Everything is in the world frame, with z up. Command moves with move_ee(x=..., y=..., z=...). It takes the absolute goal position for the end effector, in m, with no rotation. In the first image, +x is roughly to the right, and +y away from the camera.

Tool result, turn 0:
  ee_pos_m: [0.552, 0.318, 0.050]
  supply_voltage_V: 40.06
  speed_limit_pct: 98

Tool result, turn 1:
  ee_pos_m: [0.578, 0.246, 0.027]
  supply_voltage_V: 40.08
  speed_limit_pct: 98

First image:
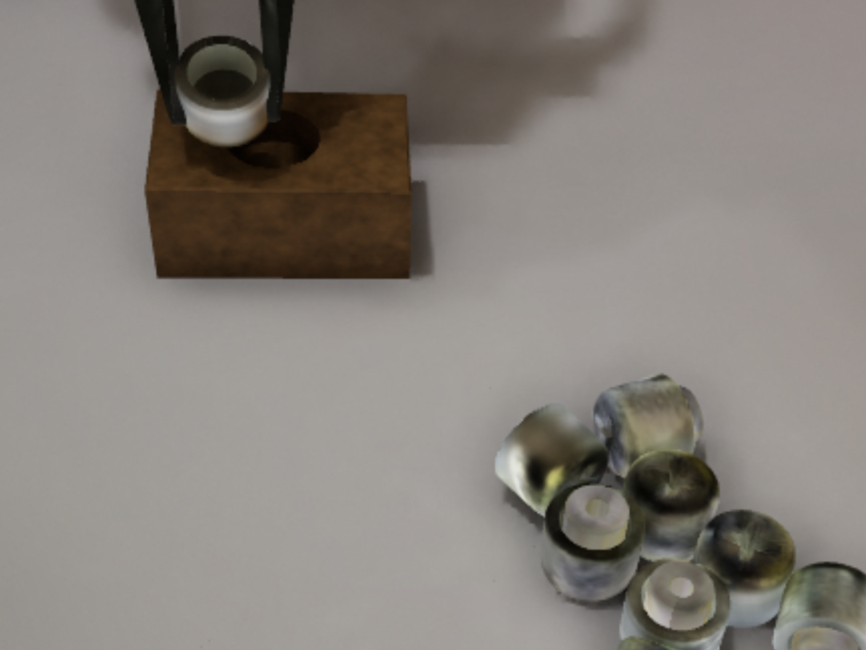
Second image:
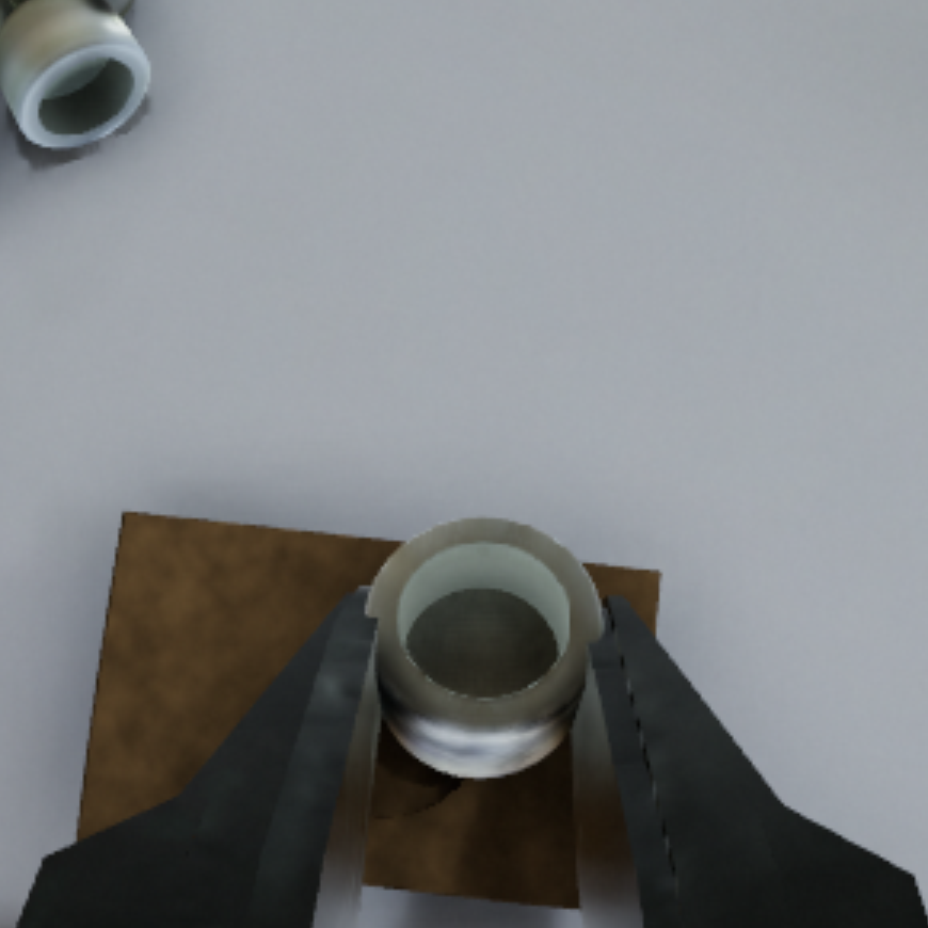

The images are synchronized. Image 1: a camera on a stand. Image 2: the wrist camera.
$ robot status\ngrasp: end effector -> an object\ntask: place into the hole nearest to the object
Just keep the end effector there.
move_ee(x=0.578, y=0.246, z=0.027)
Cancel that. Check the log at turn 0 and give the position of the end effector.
[0.552, 0.318, 0.050]
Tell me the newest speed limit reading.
98%
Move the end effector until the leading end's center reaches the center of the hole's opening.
move_ee(x=0.585, y=0.248, z=0.021)
